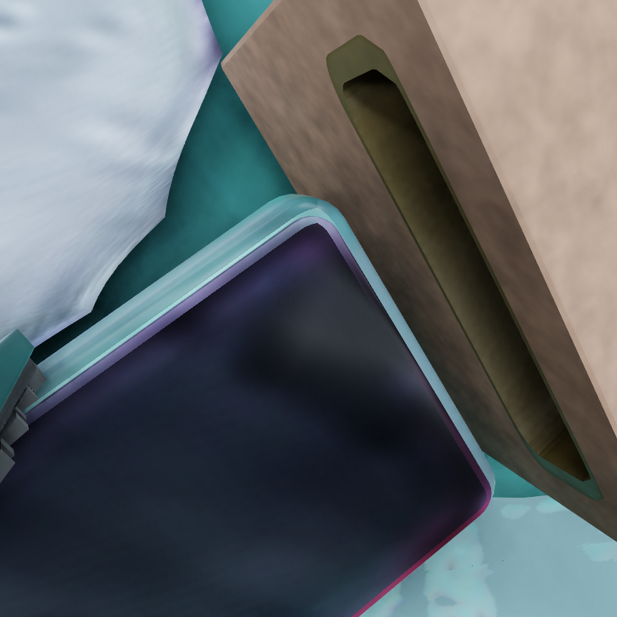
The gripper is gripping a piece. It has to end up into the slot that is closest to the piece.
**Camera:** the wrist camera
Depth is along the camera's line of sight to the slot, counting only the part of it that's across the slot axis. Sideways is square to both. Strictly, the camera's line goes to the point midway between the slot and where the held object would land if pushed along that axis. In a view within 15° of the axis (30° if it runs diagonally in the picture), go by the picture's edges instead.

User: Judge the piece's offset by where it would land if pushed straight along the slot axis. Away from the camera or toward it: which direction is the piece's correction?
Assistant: Toward the camera.
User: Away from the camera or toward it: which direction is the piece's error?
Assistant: Away from the camera.
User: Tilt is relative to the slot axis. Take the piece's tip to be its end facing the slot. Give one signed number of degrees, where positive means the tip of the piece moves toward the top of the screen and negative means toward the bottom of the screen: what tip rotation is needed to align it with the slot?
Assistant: 3
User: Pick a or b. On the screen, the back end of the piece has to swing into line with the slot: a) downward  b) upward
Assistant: a
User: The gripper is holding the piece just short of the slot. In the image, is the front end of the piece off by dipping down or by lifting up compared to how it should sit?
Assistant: down
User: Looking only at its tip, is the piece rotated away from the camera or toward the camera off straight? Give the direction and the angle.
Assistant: Toward the camera, 5°
